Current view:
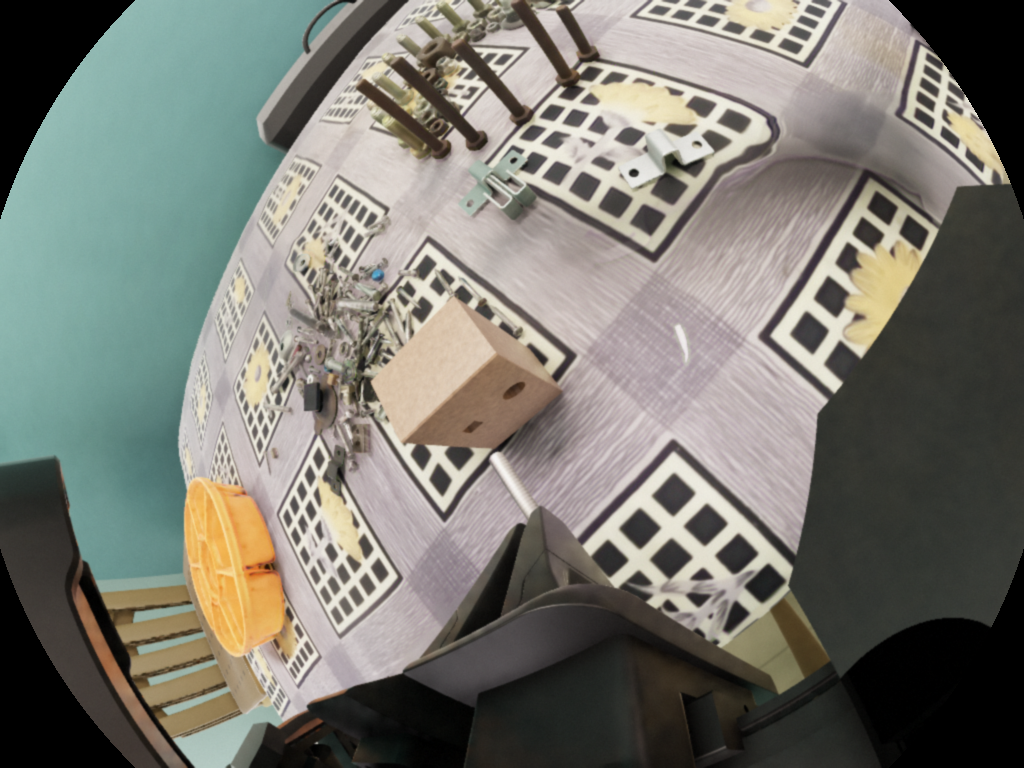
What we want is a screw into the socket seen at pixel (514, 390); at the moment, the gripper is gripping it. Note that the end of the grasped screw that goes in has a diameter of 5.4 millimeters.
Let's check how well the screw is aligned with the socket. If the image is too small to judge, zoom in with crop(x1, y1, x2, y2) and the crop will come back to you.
crop(340, 340, 540, 540)
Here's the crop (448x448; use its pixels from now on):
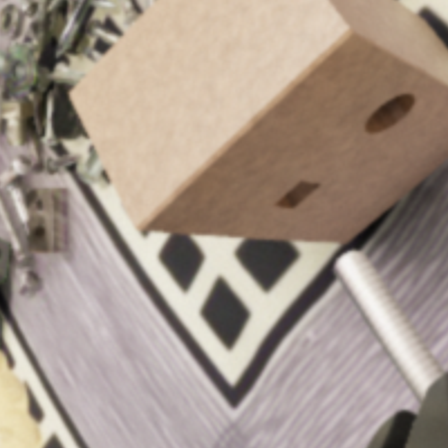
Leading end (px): (346, 258)
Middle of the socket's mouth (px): (390, 113)
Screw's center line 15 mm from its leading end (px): (399, 338)
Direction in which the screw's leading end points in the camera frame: [-0.53, -0.70, 0.49]
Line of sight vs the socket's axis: 68°
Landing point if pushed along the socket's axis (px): (291, 173)
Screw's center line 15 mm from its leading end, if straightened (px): (400, 340)

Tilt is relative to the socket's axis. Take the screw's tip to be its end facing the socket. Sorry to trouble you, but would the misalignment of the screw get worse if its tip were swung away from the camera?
Yes

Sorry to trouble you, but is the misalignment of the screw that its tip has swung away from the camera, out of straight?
Yes
